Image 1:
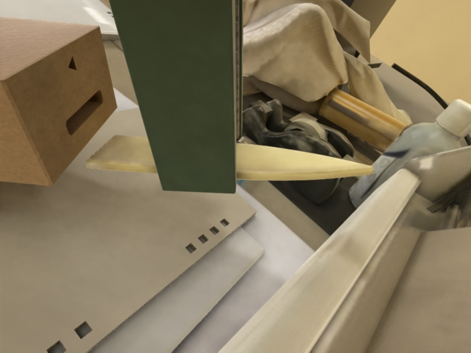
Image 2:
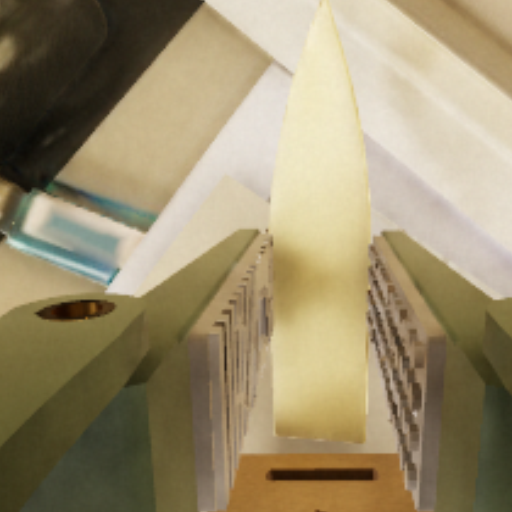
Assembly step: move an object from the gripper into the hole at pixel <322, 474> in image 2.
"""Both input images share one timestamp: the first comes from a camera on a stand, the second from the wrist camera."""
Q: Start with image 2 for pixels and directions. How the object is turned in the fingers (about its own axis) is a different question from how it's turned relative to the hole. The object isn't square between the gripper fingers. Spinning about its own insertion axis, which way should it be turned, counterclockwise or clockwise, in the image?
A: counterclockwise

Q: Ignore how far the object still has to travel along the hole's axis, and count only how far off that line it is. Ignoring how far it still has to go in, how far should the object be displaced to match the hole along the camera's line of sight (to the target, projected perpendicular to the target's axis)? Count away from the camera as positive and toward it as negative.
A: -16.4 mm

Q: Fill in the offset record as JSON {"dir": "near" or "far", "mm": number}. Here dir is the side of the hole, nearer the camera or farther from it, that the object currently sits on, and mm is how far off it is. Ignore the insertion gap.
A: {"dir": "far", "mm": 16.4}

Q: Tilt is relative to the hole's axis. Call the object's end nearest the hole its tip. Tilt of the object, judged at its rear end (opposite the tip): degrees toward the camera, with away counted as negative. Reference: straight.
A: 2°

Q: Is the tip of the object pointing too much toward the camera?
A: No

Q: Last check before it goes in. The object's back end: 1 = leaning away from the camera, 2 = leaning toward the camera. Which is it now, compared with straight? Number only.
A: 2

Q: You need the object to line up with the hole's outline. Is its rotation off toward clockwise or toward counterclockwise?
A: It's off toward clockwise.

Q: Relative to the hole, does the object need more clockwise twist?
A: No.

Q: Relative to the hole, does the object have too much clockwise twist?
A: Yes.
